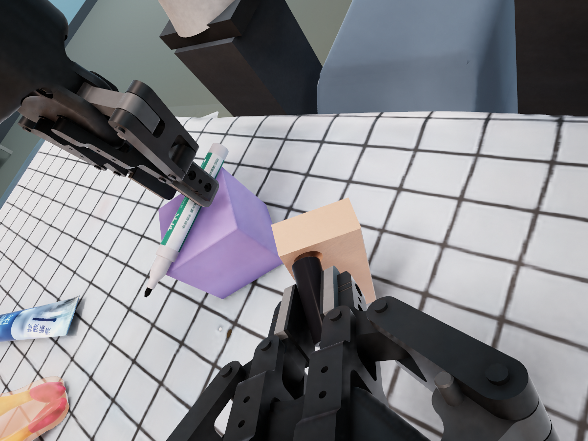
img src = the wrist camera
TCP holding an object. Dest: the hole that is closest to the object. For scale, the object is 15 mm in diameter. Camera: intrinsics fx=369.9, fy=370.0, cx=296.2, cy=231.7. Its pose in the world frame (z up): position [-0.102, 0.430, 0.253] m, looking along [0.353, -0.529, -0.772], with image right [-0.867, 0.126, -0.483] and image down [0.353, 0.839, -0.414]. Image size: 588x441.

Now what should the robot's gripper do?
Shift the object 2 mm right and 6 mm away from the camera. Then slide it straight in.

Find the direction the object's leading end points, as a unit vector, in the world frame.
[0.11, -0.99, 0.03]

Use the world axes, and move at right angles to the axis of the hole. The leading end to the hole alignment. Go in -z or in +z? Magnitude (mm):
-z, 6 mm

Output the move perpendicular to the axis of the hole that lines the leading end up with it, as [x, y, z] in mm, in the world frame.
[0.2, 0.0, -6.0]

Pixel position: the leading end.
(305, 264)

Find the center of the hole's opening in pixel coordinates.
(308, 259)

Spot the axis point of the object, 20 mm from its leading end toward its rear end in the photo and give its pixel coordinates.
(316, 299)

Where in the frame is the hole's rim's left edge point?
(293, 264)

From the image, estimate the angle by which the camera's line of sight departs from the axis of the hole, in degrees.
60°

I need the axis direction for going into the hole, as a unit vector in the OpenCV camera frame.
[-0.23, -0.79, 0.57]

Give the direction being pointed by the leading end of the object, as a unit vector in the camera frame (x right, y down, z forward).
[-0.24, -0.81, 0.54]

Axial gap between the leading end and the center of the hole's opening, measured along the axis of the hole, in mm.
5 mm

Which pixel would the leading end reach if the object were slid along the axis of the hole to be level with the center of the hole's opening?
(303, 255)
